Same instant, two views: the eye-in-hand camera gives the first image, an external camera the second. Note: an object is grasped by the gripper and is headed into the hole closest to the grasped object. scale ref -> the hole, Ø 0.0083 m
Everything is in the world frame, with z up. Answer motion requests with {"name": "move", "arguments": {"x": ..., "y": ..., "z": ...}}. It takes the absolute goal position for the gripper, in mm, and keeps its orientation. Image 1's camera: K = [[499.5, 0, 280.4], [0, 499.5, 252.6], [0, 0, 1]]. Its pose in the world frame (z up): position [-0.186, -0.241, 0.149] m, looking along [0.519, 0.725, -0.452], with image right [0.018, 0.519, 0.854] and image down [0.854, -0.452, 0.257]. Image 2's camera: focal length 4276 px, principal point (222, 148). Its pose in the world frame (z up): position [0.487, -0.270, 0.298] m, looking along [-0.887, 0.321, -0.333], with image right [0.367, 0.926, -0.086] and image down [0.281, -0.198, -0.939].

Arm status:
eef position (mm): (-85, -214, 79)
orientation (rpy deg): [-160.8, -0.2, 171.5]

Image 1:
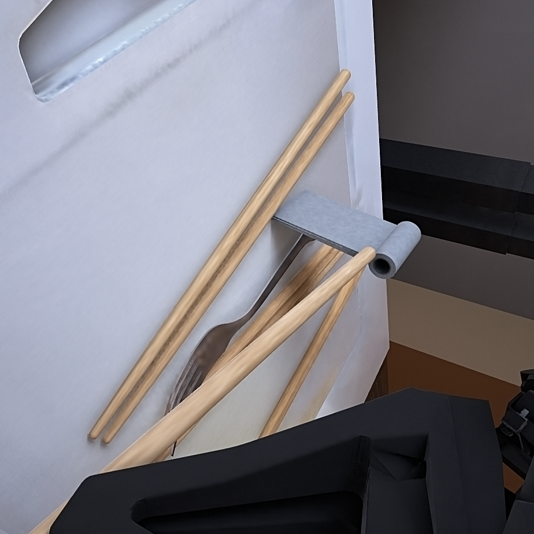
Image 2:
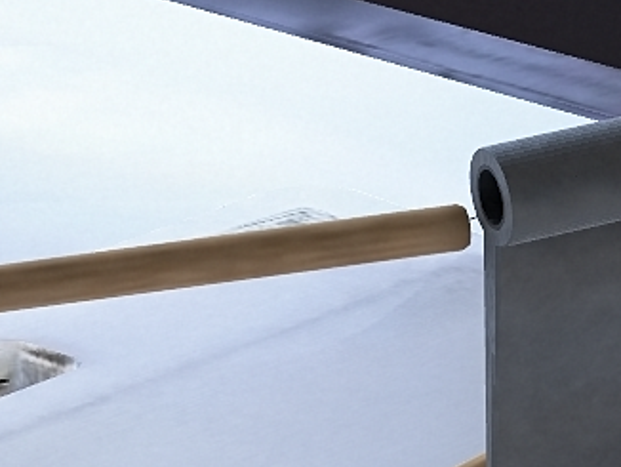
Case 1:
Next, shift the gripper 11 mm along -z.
{"name": "move", "arguments": {"x": -85, "y": -214, "z": 68}}
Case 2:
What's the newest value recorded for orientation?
[-160.8, -0.2, 171.5]
